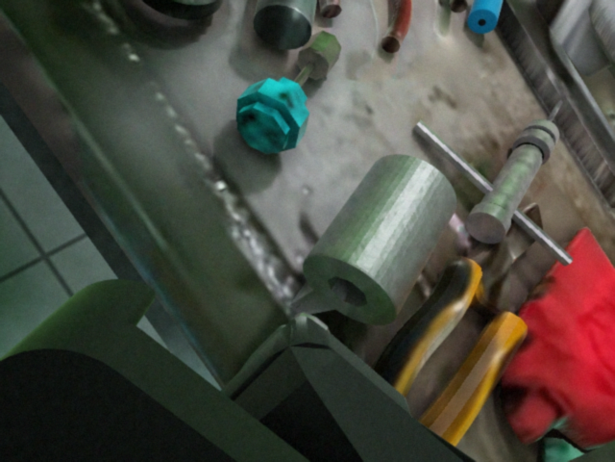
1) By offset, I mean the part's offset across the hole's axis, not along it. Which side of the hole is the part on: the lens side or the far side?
the lens side
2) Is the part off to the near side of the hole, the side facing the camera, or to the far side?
near
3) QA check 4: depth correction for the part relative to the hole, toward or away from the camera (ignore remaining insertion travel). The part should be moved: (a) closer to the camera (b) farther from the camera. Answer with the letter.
b
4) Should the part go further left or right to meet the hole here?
right
